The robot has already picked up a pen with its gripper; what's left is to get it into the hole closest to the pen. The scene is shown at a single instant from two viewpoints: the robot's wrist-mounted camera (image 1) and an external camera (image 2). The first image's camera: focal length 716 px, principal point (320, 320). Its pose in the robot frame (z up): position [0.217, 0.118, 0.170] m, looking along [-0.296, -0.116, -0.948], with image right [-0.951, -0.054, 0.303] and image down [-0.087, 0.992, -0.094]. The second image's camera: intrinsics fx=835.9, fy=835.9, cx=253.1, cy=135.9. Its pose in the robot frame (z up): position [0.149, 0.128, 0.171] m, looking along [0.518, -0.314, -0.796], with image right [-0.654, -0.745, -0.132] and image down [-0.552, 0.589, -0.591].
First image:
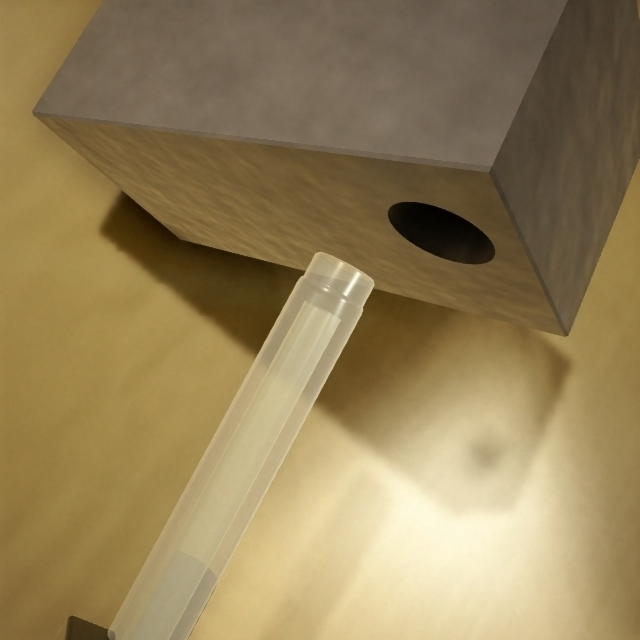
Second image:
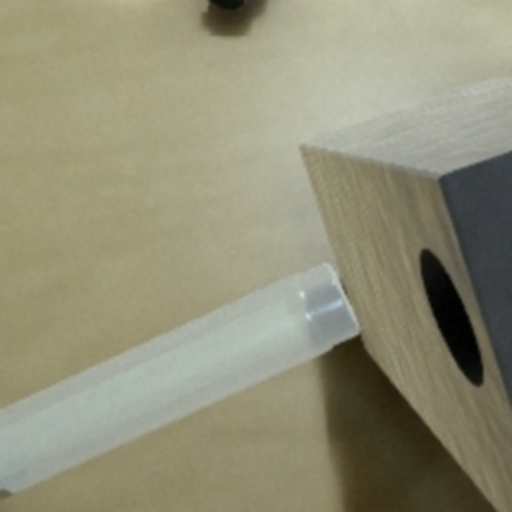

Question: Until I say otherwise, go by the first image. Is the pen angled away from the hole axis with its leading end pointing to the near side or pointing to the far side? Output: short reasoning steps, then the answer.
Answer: If it were straight, the pen would be seen about 72° from end-on
It's seen about 83° from end-on
Its tail end leans 83 - 72 = 11° to the far side, so its leading end points to the near side
Answer: Near side
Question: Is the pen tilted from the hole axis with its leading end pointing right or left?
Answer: Right
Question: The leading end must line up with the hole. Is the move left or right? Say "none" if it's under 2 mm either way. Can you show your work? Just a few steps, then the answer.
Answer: Leading end at (346, 267), hole at (440, 234)
Gap along the axis ≈ 9.5 mm
Pushed straight in, it lands at (373, 211)
Its miss has a component of 70.0 px left
Scale that way ≈ 6.98 px/mm
Offset = 70.0 / 6.98 = 10.0 mm
Answer: Right
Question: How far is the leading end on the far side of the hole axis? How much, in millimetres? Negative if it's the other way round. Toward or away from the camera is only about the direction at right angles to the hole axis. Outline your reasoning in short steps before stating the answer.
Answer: The first image: leading end at (346, 267), hole at (440, 234)
The second image: leading end at (344, 297), hole at (449, 316)
Let g be the gap along the axis, d the offset away from the first image's camera, and s the offset to the right in the first image
s ≈ -10.0 mm
In the first image it looks 9.5 mm out along the axis: 0.92 g + 0.39 d + 0.02 s = 9.5
In the second image it looks -6.4 mm across the axis (down is positive): 0.61 d + 0.79 s = -6.4
Solving: g = 9.5 mm, d = 2.5 mm
Answer: 2.5
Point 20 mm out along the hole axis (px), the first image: (382, 359)
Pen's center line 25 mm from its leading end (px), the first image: (262, 422)
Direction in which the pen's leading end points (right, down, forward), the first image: [0.47, -0.88, 0.04]
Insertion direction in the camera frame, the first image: [0.43, -0.87, 0.22]
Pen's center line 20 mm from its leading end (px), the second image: (200, 363)
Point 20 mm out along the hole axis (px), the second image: (283, 376)
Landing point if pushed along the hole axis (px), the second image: (415, 271)
